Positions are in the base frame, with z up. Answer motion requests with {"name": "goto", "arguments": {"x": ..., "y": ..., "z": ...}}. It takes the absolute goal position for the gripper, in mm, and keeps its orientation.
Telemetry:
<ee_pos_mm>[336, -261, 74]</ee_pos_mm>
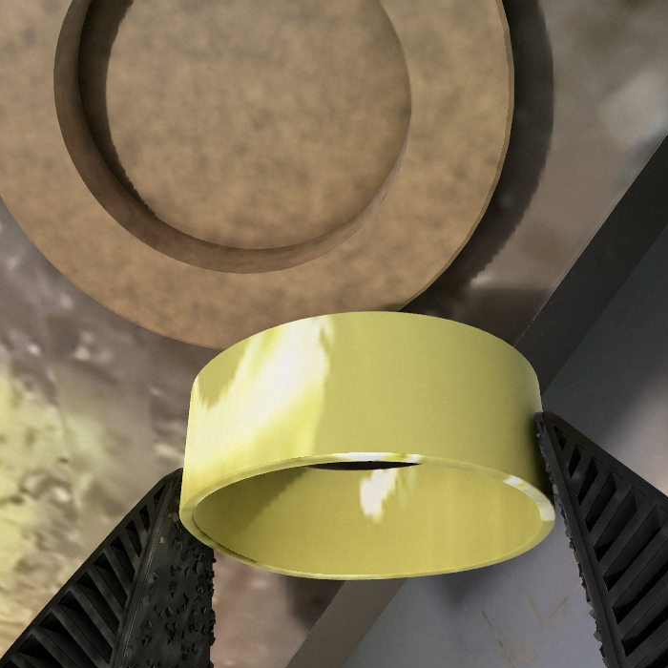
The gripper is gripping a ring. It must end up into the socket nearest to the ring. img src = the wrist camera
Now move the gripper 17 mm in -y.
{"name": "goto", "arguments": {"x": 336, "y": -278, "z": 74}}
